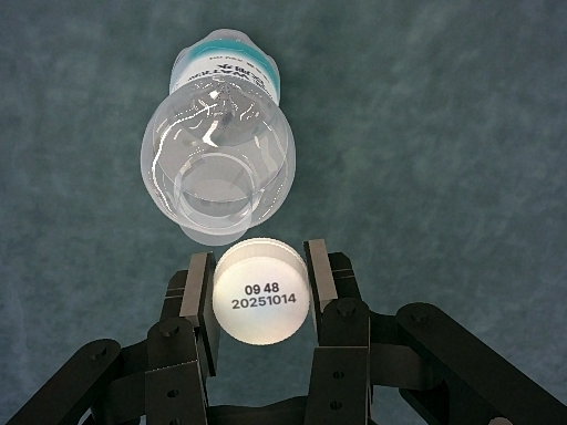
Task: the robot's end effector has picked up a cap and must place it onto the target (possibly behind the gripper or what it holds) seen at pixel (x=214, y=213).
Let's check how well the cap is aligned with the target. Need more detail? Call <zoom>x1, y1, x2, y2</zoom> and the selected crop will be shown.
<zoom>100, 125, 400, 425</zoom>
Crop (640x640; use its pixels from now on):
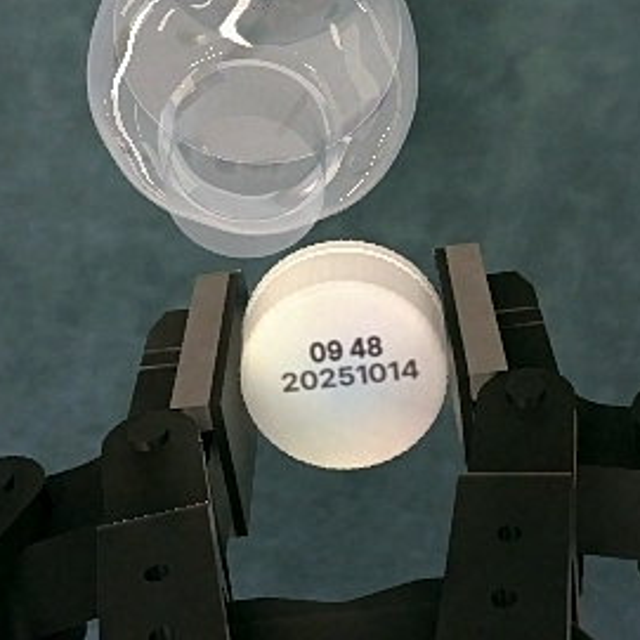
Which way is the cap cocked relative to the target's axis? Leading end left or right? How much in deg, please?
2 degrees right
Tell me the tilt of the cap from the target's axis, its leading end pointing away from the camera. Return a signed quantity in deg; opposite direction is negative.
9
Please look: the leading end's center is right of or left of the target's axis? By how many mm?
16 mm right
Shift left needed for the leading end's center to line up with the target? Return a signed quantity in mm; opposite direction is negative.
16
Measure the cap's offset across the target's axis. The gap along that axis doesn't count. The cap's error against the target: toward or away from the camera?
Away
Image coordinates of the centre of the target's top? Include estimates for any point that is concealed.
(244, 188)
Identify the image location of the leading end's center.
(344, 335)
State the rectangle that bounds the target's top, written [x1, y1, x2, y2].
[163, 115, 325, 257]
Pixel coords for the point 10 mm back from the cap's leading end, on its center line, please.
(344, 364)
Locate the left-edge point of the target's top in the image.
(162, 187)
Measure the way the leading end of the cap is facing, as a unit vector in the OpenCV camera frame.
[-0.03, -0.31, 0.95]
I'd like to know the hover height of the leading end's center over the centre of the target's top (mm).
18
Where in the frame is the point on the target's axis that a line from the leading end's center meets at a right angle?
(239, 245)
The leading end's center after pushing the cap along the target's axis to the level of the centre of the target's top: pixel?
(342, 274)
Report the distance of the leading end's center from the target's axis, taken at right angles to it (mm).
22
